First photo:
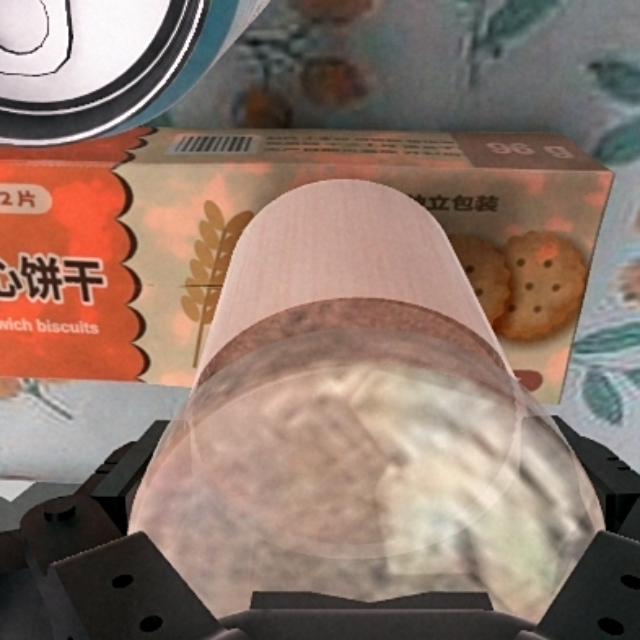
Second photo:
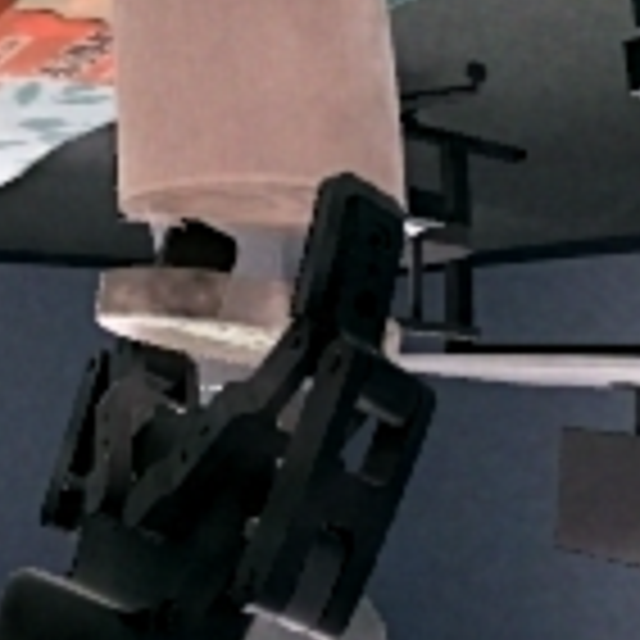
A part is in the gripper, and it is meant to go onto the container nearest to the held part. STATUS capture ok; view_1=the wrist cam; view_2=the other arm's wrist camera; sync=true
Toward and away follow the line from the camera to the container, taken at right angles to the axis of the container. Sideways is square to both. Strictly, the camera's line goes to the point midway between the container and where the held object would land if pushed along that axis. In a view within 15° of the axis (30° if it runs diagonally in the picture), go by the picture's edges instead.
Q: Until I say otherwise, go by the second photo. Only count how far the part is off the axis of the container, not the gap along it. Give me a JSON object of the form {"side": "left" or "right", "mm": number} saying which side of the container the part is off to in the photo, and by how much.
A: {"side": "left", "mm": 4}
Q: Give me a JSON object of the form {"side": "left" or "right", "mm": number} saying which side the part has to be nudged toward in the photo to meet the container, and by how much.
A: {"side": "right", "mm": 4}
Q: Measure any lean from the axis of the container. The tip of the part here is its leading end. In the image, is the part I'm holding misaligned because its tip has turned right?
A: Yes
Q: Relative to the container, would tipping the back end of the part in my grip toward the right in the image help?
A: Yes
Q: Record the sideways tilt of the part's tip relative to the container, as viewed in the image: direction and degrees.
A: Right, 8°
